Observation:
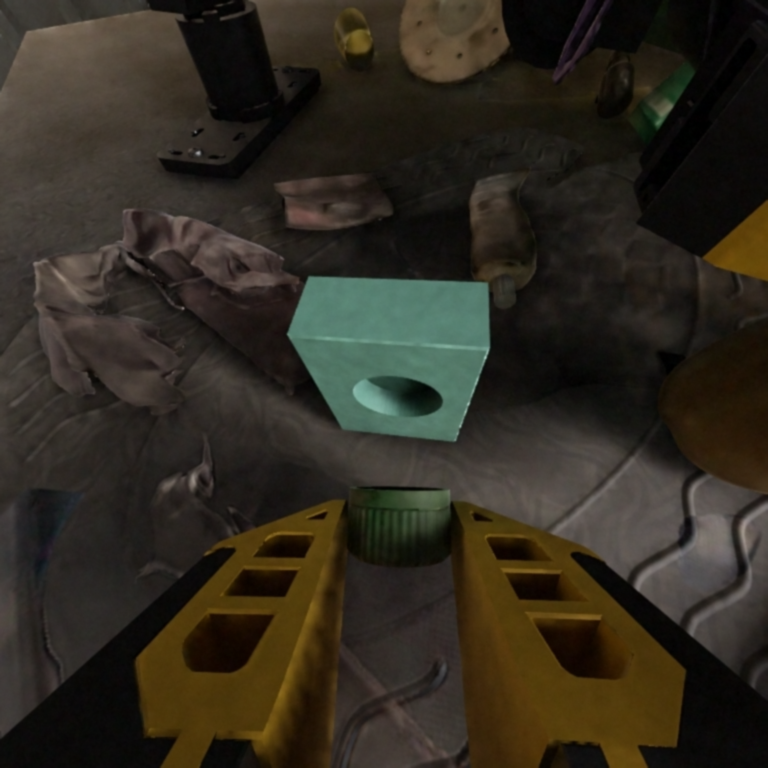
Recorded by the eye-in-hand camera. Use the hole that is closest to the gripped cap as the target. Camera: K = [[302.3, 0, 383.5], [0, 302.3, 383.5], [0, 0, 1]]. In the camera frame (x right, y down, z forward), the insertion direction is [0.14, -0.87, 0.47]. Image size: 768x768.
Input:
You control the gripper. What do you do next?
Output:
Swing the gripped cap's tail end 7 degrees left and 12 degrees to the near side, pivoting on its leading end. Move the gripped cap 4.1 mm left. Then push it straight in.
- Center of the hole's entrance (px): [397, 398]
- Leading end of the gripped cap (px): [399, 488]
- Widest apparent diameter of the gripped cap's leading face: 99 px
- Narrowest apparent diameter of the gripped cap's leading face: 4 px
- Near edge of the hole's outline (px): [399, 376]
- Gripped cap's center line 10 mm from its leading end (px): [399, 525]
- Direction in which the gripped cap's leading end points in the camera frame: [0.02, -0.96, 0.29]
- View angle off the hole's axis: 64 degrees
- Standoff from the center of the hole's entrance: 28.6 mm
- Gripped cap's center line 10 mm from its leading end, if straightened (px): [394, 525]
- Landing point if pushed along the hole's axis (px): [409, 400]
